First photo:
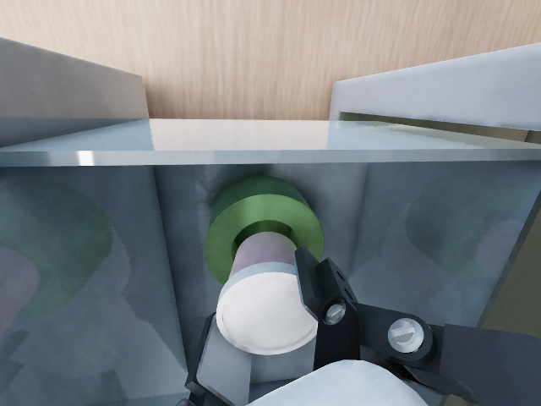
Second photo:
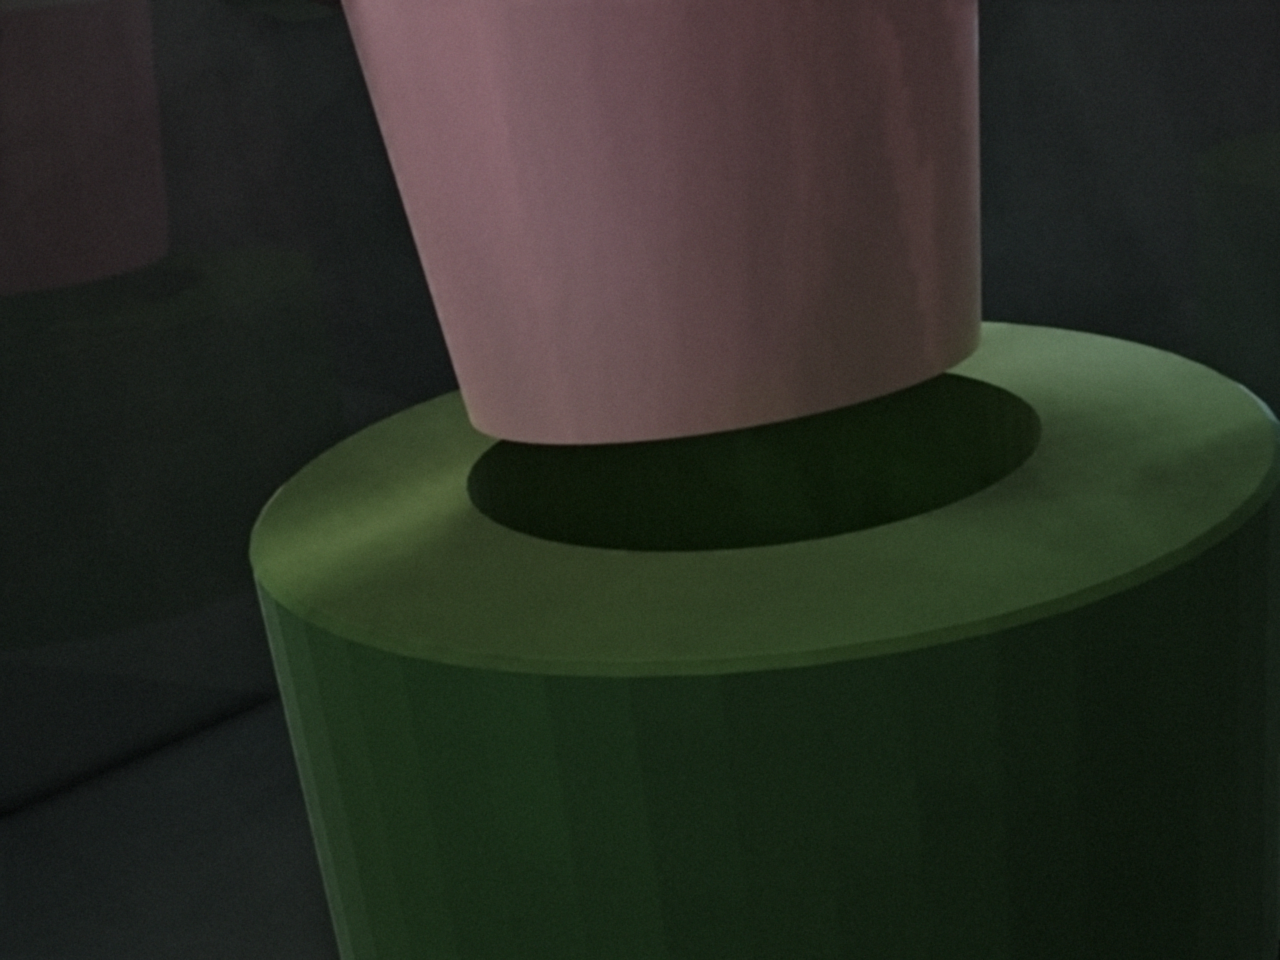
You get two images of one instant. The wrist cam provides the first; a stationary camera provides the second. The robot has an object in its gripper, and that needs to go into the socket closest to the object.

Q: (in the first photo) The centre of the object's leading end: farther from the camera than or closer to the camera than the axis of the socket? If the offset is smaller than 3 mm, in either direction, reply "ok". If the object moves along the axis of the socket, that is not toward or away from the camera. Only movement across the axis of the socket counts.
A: ok
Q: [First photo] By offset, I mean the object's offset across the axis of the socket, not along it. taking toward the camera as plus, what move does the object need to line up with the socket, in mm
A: +2 mm
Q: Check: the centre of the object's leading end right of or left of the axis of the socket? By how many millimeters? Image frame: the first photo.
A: 0 mm
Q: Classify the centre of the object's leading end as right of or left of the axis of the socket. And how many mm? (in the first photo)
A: 0 mm
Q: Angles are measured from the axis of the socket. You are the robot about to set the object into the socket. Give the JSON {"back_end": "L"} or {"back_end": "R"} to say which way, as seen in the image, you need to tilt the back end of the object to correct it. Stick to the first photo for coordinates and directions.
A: {"back_end": "R"}
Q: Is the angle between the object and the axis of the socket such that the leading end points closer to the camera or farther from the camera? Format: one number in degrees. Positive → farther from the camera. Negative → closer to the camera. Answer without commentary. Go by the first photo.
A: +1
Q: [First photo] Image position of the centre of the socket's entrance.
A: (266, 251)
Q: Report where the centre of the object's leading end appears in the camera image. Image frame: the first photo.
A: (267, 259)
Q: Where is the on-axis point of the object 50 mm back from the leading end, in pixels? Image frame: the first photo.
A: (271, 316)
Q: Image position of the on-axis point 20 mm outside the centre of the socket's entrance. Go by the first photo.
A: (269, 268)
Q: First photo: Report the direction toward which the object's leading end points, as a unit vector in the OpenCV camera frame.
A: [-0.05, -0.38, 0.93]
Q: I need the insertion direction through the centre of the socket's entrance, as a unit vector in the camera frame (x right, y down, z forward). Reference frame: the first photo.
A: [-0.13, -0.38, 0.91]
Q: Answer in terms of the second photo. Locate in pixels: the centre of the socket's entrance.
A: (748, 442)
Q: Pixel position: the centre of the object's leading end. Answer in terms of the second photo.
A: (721, 371)
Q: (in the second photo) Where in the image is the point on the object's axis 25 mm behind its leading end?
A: (675, 75)
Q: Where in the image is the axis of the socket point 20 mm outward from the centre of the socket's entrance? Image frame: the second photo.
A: (724, 217)
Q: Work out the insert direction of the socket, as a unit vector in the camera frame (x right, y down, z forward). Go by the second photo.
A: [0.12, 0.94, 0.32]
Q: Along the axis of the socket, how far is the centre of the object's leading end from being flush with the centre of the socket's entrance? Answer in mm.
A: 7 mm
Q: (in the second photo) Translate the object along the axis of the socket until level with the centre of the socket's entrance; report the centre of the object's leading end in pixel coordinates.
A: (730, 448)
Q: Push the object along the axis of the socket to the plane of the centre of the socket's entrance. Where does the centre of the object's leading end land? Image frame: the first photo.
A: (266, 253)
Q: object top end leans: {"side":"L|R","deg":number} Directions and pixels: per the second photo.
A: {"side":"L","deg":3}
